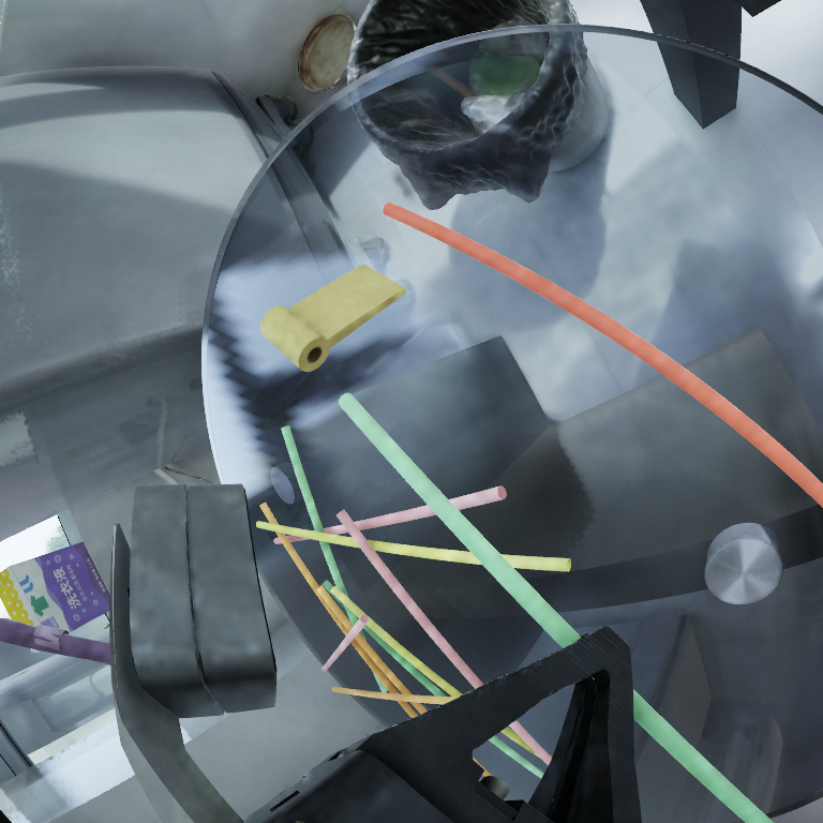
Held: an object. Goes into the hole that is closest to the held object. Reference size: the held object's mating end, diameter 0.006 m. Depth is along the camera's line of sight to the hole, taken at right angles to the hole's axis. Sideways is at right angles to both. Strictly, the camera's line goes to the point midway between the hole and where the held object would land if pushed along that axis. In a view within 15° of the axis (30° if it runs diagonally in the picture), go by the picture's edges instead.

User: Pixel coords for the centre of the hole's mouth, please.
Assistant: x=314, y=354
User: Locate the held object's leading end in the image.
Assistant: x=344, y=399
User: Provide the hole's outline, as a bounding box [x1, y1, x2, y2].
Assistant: [307, 347, 321, 362]
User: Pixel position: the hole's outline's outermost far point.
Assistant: x=318, y=358
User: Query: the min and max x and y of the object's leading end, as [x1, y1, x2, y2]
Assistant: [338, 393, 351, 405]
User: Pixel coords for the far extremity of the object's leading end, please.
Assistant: x=348, y=402
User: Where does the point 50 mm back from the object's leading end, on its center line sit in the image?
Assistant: x=430, y=493
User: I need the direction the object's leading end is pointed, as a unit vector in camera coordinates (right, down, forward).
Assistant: [-0.62, -0.61, 0.49]
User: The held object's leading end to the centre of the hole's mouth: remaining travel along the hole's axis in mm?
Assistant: 17.9 mm
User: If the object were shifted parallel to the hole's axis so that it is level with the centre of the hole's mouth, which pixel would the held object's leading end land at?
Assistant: x=315, y=374
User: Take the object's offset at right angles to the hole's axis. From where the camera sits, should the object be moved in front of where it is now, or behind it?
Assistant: in front
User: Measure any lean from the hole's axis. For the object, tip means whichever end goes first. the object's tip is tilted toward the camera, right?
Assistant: no
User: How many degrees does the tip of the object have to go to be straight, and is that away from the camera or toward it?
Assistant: 7°, toward the camera
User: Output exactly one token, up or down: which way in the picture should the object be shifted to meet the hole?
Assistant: up
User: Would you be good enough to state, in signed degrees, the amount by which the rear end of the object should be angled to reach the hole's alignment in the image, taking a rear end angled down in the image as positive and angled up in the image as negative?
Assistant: -6°
